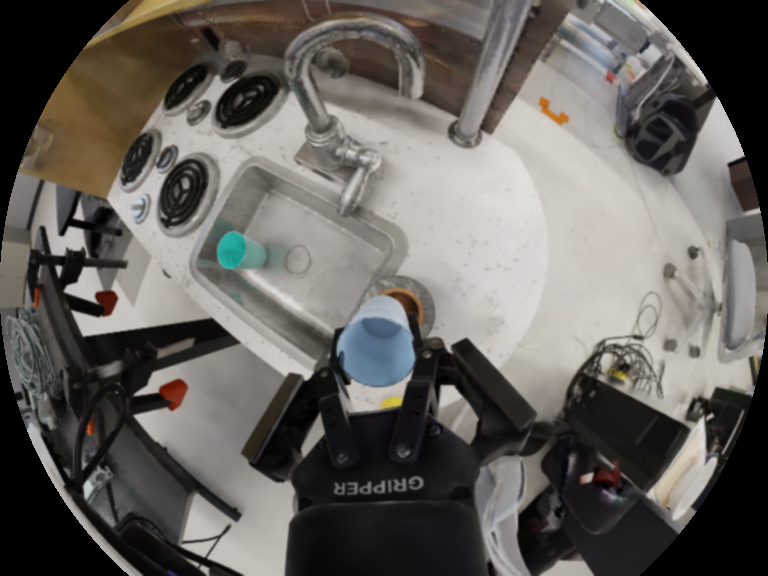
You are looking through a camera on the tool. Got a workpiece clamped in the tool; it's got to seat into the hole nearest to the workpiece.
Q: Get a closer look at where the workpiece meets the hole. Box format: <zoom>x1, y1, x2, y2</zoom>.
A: <zoom>340, 250, 450, 360</zoom>
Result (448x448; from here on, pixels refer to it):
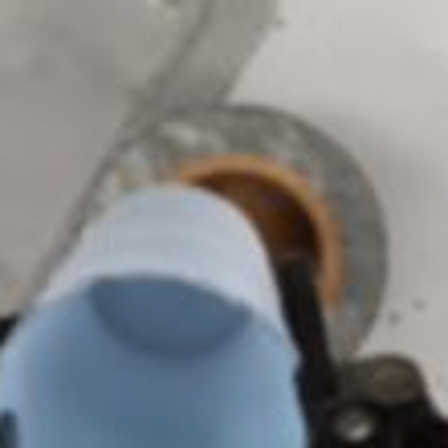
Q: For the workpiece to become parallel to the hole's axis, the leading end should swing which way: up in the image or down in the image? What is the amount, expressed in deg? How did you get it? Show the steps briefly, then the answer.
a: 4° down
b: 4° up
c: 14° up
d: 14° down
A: Leading end at (173,272)
50 mm back along its center line: (156,377)
If it were straight, that would be at (155,301)
The difference has a component of 77.3 px down in the image
At about 6.23 px/mm, that's 77.3 / 6.23 = 12.4 mm
Its back end leans asin(12.4 / 50) = 14° that way, so its leading end points up in the image
Final answer: d
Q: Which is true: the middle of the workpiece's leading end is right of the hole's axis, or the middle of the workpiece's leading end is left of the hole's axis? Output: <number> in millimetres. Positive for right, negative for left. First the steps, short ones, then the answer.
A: Leading end at (173,272), hole at (233,260)
Gap along the axis ≈ 25.5 mm
Pushed straight in, it lands at (180,262)
Its miss has a component of 52.7 px left
Scale that way ≈ 4.42 px/mm
Offset = 52.7 / 4.42 = 11.9 mm
Final answer: -11.9
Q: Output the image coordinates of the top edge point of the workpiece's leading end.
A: (172,182)
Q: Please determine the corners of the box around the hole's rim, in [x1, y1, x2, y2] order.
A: [143, 170, 322, 348]
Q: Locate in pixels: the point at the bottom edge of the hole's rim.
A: (232,349)
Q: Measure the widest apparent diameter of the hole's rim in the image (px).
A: 180 px
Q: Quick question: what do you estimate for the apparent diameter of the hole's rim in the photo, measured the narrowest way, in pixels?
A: 177 px
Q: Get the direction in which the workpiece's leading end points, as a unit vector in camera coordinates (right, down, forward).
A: [0.05, -0.23, 0.97]
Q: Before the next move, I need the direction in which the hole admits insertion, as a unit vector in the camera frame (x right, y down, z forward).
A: [0.05, 0.02, 1.00]
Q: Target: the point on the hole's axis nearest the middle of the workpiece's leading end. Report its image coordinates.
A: (232,270)
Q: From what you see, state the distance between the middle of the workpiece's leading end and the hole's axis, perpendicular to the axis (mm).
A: 11.9 mm
